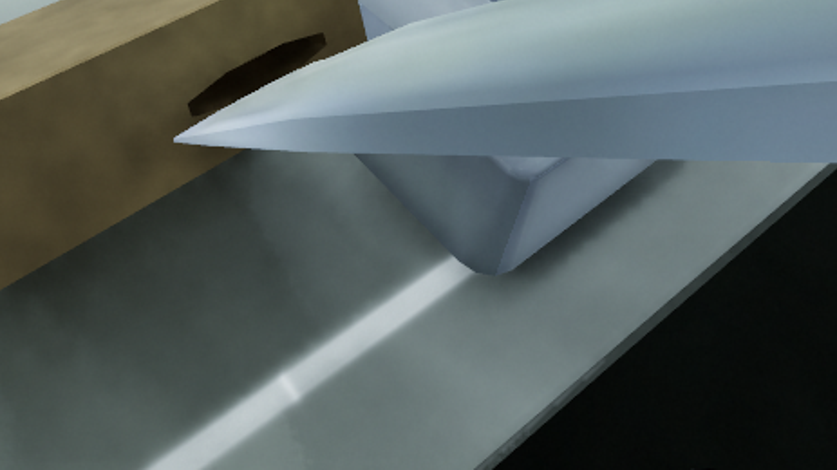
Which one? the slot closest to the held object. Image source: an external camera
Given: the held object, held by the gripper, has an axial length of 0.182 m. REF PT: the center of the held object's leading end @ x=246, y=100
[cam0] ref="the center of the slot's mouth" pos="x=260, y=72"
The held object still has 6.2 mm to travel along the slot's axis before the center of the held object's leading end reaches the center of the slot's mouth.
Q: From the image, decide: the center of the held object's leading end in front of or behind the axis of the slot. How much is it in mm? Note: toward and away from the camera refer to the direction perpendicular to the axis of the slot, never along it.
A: In front, 4.5 mm
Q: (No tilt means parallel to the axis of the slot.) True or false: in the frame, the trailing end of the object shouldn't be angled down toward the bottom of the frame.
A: False
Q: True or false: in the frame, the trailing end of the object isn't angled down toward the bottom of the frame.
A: True
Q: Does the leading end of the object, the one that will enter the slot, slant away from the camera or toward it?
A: away
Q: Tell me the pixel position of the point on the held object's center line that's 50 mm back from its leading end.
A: x=596, y=52
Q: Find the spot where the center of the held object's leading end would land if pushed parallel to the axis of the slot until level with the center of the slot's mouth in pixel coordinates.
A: x=222, y=89
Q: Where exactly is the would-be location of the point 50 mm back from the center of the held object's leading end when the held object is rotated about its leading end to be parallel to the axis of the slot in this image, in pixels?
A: x=642, y=277
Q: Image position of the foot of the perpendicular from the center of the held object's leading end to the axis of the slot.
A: x=286, y=82
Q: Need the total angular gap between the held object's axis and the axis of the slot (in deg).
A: 18°
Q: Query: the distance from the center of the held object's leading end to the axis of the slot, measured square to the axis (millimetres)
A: 6.0 mm
